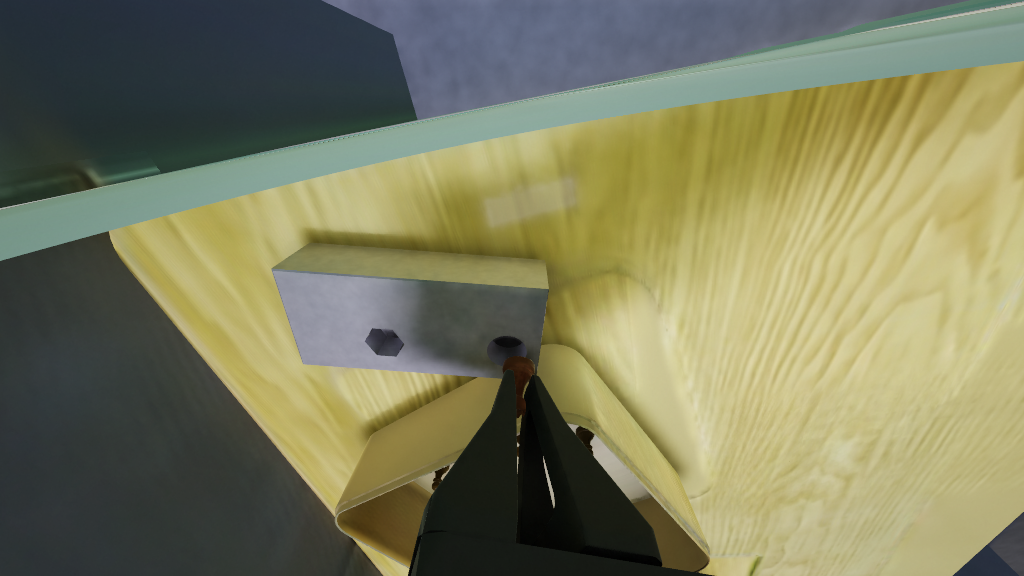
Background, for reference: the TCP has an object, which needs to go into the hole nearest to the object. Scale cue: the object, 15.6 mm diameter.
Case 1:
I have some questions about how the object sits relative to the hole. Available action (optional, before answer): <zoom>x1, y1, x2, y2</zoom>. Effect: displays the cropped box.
<zoom>450, 300, 560, 410</zoom>
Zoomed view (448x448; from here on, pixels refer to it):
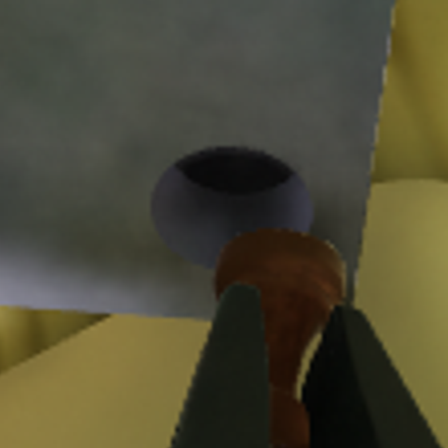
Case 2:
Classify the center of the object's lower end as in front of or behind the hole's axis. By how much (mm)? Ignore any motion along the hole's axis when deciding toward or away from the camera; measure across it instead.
4 mm behind
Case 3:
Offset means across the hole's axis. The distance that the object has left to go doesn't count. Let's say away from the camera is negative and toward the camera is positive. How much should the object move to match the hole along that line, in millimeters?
+4 mm
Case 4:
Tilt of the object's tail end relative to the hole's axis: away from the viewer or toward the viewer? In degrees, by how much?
12° away
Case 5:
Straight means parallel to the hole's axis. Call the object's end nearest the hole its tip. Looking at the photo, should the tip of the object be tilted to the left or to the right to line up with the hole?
To the left.
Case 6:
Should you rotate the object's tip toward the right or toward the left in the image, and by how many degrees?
Toward the left, 3°
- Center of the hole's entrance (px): (231, 210)
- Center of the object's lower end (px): (280, 265)
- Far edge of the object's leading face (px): (278, 302)
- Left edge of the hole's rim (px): (150, 207)
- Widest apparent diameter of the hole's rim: 162 px
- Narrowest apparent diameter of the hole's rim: 124 px
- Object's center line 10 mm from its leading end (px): (274, 339)
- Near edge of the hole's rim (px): (233, 146)
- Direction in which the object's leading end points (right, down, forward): [0.09, -0.67, 0.74]
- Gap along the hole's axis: 5 mm
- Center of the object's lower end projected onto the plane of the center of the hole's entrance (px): (281, 237)
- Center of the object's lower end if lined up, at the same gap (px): (229, 238)
